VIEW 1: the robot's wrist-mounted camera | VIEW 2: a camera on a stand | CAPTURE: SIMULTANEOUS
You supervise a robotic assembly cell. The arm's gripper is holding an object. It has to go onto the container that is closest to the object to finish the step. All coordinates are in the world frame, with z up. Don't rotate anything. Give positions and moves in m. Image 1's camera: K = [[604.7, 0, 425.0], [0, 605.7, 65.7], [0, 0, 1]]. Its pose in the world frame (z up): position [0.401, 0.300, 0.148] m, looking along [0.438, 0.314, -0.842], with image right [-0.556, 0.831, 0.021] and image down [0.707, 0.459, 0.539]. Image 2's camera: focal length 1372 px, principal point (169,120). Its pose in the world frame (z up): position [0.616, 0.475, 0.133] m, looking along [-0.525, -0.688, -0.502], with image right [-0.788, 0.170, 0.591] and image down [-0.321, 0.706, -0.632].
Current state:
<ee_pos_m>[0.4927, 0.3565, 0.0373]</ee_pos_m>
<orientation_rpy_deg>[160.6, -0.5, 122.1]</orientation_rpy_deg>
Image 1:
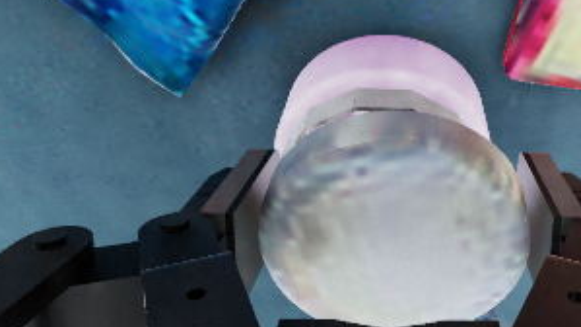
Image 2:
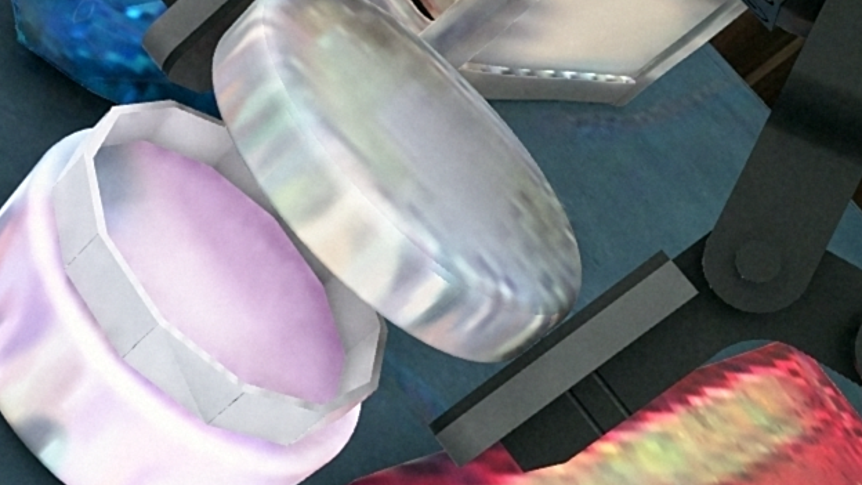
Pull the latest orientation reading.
[160.6, -0.5, 122.1]
